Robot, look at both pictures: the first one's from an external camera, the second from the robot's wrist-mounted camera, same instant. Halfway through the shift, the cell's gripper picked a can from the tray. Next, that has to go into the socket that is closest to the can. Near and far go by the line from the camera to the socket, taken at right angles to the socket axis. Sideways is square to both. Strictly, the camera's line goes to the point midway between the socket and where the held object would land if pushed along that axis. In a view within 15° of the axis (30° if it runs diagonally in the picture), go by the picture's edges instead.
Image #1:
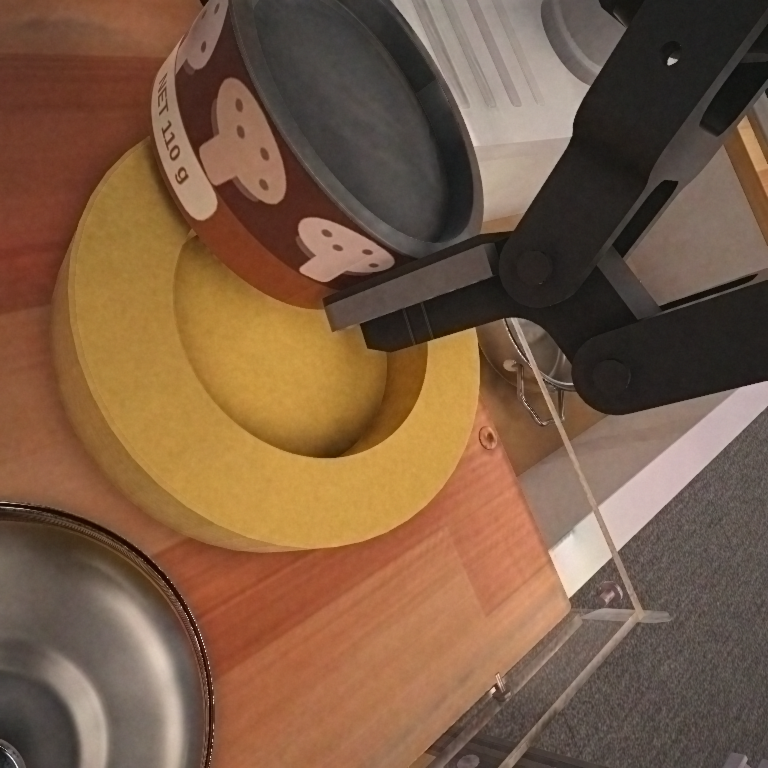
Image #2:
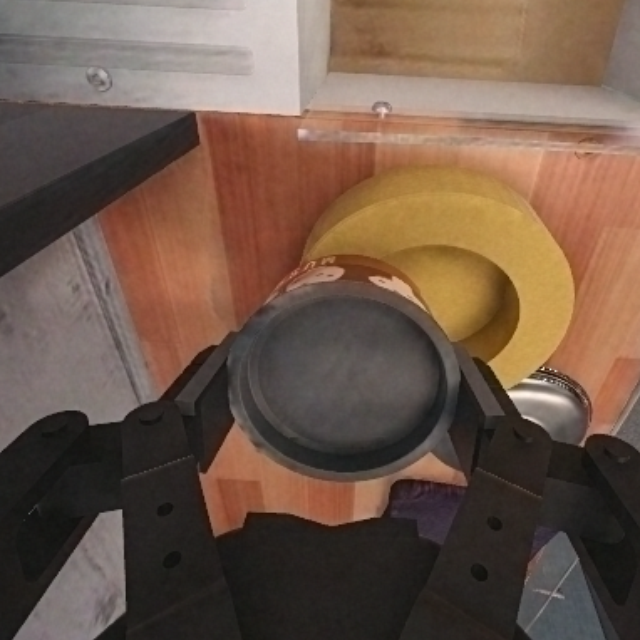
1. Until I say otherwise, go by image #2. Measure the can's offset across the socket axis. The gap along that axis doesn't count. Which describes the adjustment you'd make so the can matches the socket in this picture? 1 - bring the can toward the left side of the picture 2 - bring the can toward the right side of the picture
2
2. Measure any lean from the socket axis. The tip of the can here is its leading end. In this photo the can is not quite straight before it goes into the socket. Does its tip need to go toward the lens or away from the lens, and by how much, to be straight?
Toward the lens, 14°
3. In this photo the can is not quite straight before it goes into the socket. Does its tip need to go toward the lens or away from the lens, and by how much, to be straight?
Toward the lens, 14°
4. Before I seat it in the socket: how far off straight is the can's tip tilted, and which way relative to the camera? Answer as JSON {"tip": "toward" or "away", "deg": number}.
{"tip": "away", "deg": 14}
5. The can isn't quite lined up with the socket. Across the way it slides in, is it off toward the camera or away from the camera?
toward
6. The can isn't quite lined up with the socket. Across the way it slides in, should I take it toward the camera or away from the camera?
away
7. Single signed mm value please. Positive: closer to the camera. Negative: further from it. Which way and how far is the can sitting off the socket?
1.5
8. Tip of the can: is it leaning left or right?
Left.
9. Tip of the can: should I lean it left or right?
Right.
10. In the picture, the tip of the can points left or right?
left
